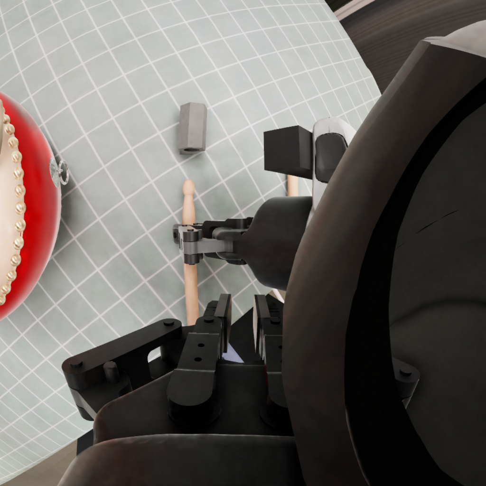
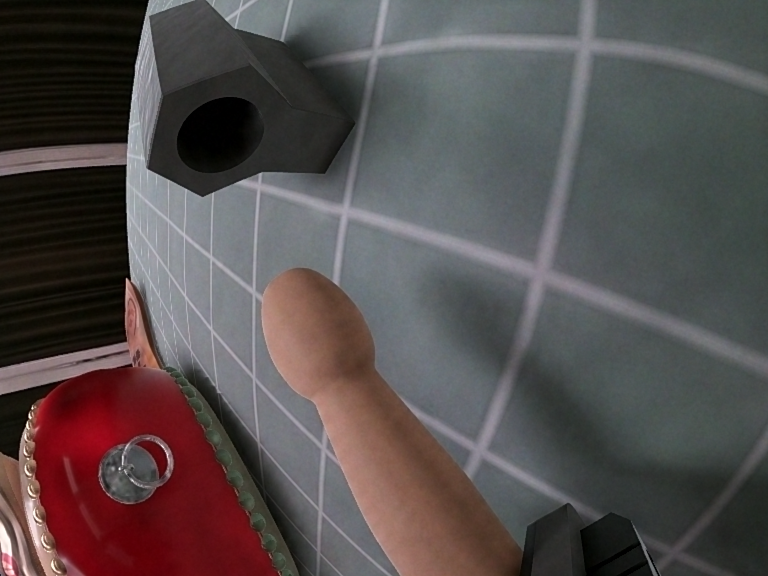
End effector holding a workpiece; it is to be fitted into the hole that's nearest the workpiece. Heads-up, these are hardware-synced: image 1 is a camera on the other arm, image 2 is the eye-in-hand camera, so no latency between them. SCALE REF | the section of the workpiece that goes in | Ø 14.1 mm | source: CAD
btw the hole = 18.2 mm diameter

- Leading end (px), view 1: (188, 179)
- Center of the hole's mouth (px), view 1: (191, 149)
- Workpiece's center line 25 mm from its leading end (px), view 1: (188, 201)
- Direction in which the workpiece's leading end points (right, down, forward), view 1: [0.01, -0.99, -0.17]
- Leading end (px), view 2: (285, 278)
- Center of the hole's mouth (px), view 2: (221, 137)
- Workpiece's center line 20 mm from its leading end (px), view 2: (351, 396)
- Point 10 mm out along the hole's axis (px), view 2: (234, 167)
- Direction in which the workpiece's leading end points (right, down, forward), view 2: [-0.52, -0.78, 0.33]
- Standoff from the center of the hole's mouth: 33.8 mm
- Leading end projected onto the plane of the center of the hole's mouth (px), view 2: (223, 146)
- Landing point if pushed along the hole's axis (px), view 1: (189, 150)
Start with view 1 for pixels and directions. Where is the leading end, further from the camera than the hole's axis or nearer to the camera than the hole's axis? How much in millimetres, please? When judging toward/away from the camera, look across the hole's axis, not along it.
Further, 0.7 mm
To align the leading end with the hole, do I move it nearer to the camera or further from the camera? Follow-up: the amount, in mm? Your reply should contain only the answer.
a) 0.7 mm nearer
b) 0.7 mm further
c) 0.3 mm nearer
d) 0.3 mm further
a
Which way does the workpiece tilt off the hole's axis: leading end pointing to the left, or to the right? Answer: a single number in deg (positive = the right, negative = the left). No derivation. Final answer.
-1
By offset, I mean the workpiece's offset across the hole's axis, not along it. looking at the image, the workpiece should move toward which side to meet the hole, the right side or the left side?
the right side
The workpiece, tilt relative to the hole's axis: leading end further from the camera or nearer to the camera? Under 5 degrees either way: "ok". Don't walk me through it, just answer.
ok
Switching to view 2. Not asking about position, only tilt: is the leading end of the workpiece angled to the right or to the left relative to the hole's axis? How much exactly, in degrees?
Left, 1 degree
